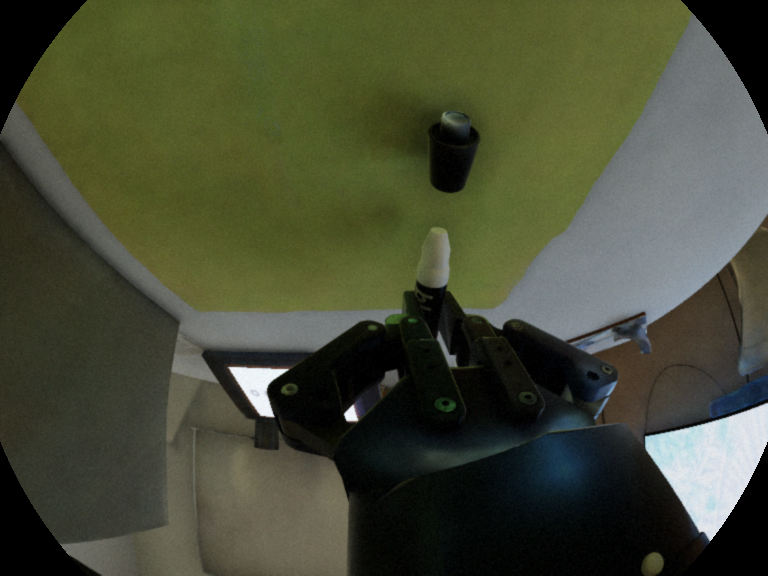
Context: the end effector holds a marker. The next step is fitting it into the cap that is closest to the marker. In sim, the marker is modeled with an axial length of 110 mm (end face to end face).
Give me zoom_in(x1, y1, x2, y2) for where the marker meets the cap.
zoom_in(350, 160, 540, 350)
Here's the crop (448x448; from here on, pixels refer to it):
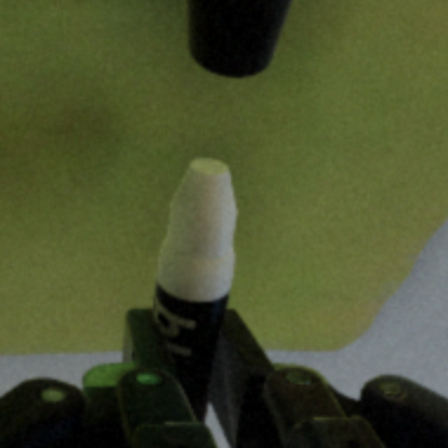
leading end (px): (209, 166)
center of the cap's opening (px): (230, 47)
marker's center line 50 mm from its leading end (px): (182, 351)
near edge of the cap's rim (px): (225, 75)
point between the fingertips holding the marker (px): (179, 342)
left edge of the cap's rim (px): (188, 40)
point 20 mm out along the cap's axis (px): (218, 122)
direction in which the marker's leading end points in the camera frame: [0.03, -0.81, -0.59]
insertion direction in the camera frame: [-0.05, -0.45, -0.89]
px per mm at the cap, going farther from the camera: 3.7
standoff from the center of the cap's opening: 31.1 mm
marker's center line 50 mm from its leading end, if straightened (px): (188, 280)
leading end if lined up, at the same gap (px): (211, 157)
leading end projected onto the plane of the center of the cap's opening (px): (227, 55)
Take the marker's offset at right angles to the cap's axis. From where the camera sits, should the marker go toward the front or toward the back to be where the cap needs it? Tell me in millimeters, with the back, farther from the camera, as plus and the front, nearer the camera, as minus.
+2.3 mm
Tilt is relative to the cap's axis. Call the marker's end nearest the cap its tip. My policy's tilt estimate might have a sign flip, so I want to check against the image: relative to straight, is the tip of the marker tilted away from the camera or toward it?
The tip is tilted away from the camera.
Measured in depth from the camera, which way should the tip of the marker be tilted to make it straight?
Toward the camera
